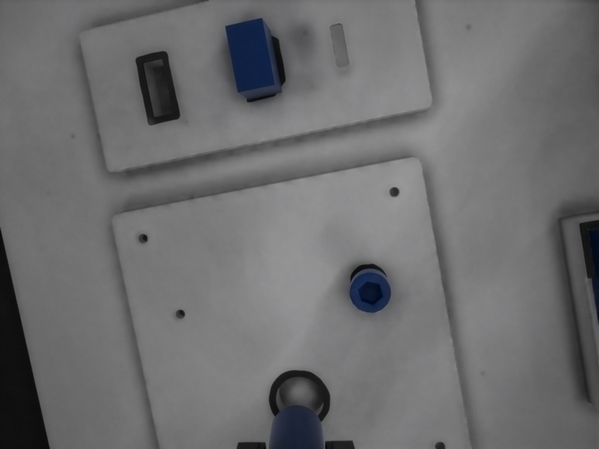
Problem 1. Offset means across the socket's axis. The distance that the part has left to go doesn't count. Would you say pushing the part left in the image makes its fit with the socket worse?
No
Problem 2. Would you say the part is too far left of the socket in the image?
No
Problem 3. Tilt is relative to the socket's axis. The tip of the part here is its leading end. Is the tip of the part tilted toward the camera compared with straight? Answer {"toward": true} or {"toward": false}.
{"toward": false}
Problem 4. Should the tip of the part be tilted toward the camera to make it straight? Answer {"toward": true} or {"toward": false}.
{"toward": true}
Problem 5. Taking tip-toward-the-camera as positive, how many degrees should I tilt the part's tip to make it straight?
6.4 degrees
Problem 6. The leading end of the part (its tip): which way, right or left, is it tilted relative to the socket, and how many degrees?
Left, 5.0°
